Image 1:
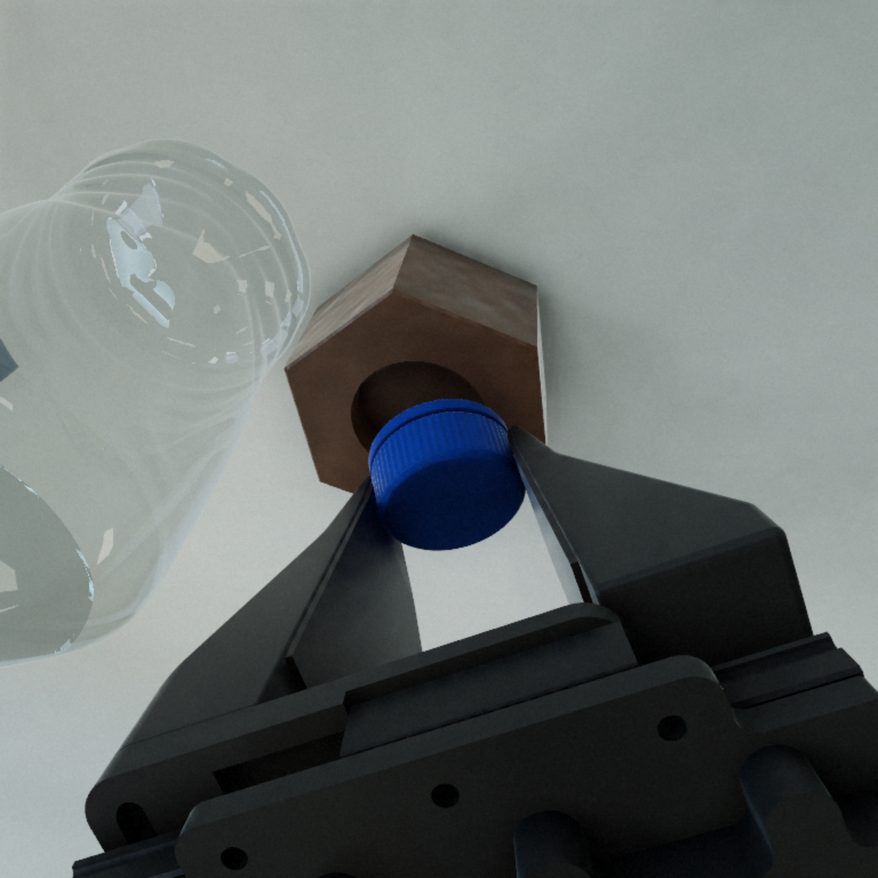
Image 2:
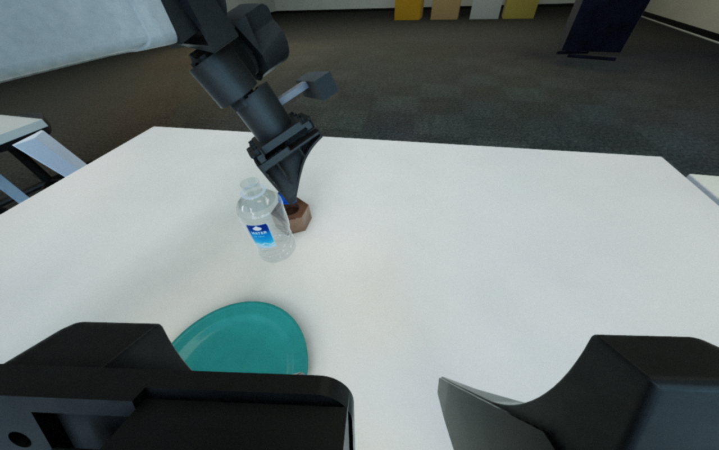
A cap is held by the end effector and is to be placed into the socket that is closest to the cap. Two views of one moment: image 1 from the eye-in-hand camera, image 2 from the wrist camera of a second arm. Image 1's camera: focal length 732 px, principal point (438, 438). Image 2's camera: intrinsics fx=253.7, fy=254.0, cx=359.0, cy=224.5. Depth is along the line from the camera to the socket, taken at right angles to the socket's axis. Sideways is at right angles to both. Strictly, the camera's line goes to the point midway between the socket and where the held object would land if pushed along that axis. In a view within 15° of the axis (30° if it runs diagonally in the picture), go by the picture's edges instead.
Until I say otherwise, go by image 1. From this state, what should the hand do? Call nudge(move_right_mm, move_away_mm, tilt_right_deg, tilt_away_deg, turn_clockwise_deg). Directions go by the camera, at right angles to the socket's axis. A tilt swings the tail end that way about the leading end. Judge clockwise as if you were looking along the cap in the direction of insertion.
nudge(-5.8, 2.0, -18, -6, 0)
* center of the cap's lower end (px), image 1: (439, 452)
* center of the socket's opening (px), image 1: (418, 421)
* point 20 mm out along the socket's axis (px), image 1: (406, 476)
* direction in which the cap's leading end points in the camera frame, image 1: [-0.19, -0.69, 0.70]
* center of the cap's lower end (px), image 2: (287, 200)
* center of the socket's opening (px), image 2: (289, 208)
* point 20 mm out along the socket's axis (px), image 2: (286, 199)
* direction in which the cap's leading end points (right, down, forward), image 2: [-0.06, 0.89, 0.45]
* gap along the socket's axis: 12.7 mm
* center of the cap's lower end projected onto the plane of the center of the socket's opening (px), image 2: (289, 206)
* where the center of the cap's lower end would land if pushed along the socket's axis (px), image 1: (445, 419)
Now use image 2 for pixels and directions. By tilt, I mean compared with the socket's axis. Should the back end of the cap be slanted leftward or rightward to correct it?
It should be slanted leftward.
